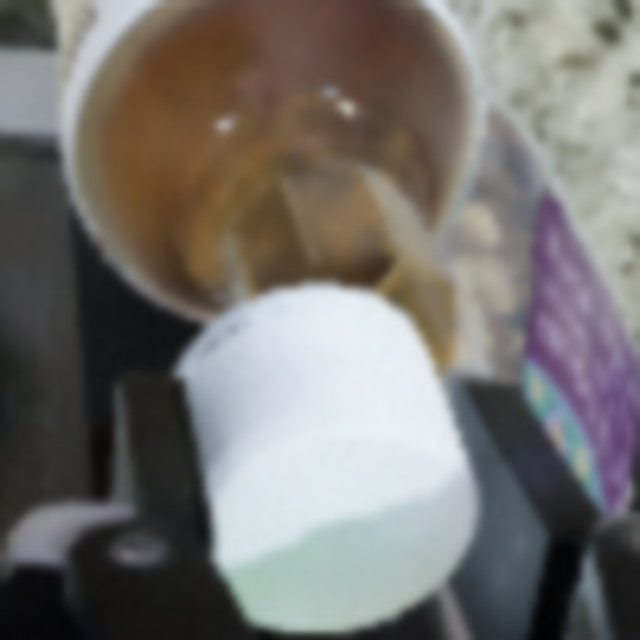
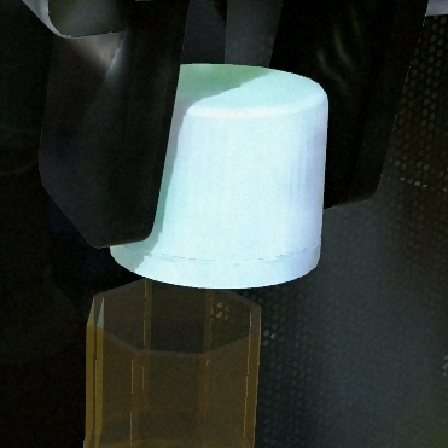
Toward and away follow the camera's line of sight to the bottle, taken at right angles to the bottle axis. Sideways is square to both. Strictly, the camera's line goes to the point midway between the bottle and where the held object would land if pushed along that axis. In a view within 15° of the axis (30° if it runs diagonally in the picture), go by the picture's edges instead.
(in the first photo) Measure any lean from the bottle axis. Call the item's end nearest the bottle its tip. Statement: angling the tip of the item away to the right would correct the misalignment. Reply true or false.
false
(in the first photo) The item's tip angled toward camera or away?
toward
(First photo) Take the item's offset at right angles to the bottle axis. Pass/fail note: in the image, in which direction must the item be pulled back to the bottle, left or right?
Right
